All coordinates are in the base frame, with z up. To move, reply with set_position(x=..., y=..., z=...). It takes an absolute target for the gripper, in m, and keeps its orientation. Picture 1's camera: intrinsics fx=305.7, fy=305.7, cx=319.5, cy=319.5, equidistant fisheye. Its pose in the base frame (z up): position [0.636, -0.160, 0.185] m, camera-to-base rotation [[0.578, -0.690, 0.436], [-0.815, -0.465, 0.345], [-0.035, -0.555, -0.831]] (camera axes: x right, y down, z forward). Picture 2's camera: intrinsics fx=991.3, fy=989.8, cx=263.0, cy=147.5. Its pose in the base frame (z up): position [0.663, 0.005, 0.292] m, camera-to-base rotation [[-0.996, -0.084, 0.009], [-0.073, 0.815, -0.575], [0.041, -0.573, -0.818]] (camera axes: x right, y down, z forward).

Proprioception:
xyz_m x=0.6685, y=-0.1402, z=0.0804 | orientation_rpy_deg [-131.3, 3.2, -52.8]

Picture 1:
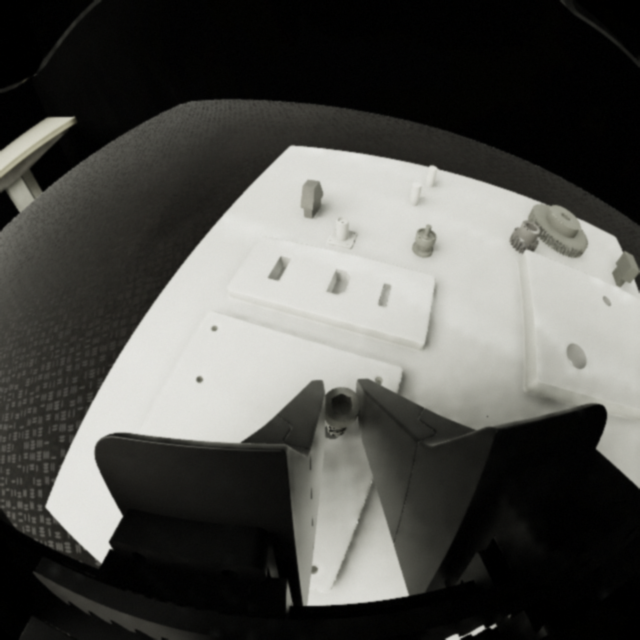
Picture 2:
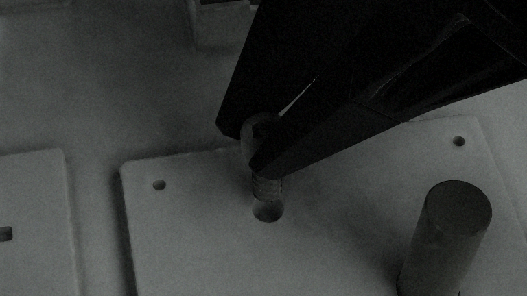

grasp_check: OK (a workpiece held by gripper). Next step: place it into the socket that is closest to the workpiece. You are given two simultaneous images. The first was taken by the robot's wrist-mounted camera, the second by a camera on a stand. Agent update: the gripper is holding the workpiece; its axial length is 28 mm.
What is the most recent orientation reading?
[-131.3, 3.2, -52.8]

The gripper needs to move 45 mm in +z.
set_position(x=0.6685, y=-0.1402, z=0.1254)

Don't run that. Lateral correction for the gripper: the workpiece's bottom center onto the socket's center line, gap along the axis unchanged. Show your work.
Now at x=0.6685, y=-0.1402, z=0.0804
Move by x=-0.0005, y=0.0017, z=0.0000
x: 0.6685 - 0.0005 = 0.6680
y: -0.1402 + 0.0017 = -0.1385
z: 0.0804 + 0.0000 = 0.0804
=> set_position(x=0.6680, y=-0.1385, z=0.0804)
